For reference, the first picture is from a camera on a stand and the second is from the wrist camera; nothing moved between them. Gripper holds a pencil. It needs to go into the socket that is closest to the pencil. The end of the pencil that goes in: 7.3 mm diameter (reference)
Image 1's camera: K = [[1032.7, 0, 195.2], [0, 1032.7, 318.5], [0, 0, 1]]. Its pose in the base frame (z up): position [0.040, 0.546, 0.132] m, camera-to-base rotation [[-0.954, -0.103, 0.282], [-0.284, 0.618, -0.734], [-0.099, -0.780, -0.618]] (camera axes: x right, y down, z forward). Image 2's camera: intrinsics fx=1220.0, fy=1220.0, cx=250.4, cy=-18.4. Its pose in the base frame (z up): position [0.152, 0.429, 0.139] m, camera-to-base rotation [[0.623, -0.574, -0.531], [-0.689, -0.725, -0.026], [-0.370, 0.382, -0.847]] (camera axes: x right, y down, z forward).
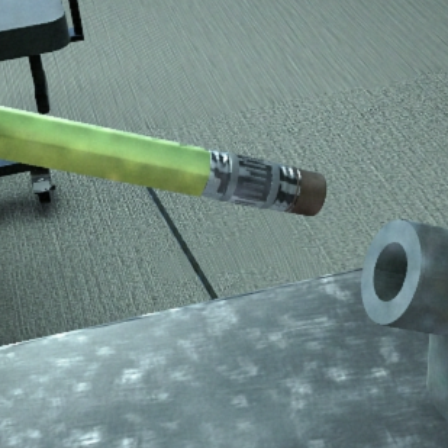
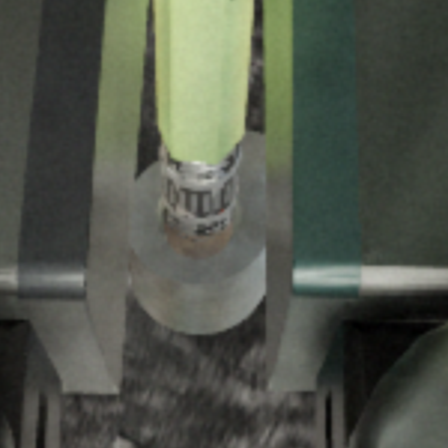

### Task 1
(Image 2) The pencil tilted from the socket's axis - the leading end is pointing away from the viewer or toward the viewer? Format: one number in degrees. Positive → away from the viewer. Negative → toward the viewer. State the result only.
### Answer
-1

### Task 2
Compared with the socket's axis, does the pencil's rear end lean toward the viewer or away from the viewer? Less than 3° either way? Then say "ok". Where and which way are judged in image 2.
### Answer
ok

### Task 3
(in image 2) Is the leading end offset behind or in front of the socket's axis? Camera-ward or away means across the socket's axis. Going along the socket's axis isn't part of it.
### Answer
in front

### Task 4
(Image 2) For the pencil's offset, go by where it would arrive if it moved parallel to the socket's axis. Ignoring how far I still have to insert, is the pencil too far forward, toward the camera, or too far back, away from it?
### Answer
It's too far forward.

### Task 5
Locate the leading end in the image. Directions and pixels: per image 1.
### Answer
(317,195)

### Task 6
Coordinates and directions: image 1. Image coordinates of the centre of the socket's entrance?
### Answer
(389,271)

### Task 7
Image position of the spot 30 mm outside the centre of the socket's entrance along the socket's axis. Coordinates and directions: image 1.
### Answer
(220,239)

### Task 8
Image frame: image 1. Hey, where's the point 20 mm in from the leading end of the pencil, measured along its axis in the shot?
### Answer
(197,171)

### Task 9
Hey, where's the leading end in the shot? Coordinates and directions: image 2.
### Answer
(198,230)

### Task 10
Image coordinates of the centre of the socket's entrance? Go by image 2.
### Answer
(198,214)

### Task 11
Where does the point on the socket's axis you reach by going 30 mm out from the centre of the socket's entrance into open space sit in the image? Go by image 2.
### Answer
(194,72)

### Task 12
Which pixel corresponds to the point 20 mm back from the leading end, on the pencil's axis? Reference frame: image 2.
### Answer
(200,125)

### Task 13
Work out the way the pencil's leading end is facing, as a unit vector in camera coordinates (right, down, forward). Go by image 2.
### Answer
[-0.04, 0.62, 0.78]

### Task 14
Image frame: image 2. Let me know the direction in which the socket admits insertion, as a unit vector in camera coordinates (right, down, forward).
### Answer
[-0.02, 0.60, 0.80]

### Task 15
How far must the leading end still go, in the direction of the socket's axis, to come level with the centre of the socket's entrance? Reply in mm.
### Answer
16 mm

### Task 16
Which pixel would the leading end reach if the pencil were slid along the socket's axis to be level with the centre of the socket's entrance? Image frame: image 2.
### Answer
(200,292)

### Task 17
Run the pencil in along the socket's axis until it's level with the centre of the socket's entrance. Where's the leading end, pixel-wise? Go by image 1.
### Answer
(402,213)
